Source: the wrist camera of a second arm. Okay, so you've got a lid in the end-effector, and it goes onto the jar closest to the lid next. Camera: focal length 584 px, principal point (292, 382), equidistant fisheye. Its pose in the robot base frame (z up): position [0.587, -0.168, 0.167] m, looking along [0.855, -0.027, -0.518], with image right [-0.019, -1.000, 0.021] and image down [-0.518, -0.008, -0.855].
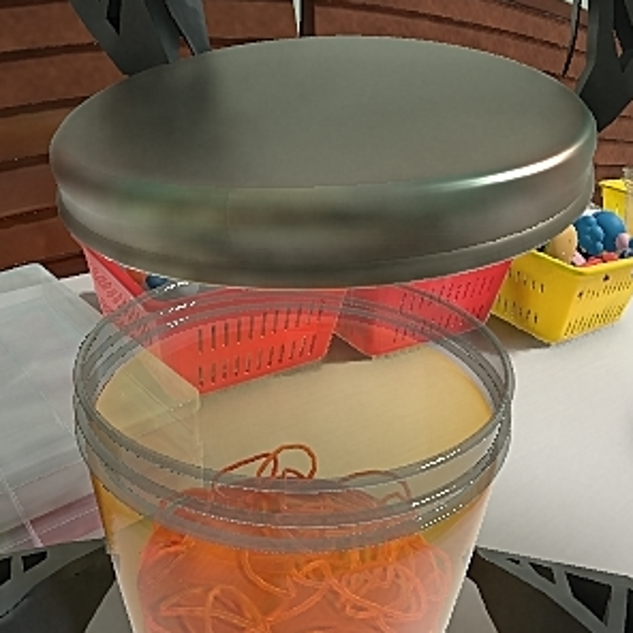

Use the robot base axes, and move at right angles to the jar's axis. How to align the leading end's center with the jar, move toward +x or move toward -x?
+x

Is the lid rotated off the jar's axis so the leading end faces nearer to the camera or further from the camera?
Further

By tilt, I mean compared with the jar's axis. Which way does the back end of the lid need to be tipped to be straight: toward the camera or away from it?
The back end needs to be tipped away from the camera.

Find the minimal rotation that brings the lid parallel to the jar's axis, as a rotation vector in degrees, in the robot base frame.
[6, 13, 0]

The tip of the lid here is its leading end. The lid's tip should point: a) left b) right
a

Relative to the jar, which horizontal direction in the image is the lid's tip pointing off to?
Right

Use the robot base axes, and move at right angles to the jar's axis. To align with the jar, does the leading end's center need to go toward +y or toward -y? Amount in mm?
3.6 mm +y

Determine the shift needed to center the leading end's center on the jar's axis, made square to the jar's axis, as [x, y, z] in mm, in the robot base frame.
[2.4, 3.6, 0.0]

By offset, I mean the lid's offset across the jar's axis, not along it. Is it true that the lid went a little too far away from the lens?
No

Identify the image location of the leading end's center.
(323, 141)

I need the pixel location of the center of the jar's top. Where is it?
(295, 339)

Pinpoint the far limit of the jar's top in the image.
(300, 264)

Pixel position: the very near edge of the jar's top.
(285, 487)

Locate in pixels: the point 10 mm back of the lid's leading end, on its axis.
(319, 81)

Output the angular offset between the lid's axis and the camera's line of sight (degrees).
69.2

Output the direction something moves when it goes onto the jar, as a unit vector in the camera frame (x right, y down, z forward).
[-0.02, 0.86, 0.52]

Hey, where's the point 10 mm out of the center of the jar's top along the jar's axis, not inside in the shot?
(296, 288)

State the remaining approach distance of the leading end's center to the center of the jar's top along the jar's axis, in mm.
36.4 mm

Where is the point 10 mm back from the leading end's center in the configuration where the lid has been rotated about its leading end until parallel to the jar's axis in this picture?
(325, 79)

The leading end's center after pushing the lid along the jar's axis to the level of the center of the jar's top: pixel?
(315, 345)

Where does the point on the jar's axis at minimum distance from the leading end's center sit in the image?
(300, 139)

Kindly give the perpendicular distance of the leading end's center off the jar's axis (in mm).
4.3
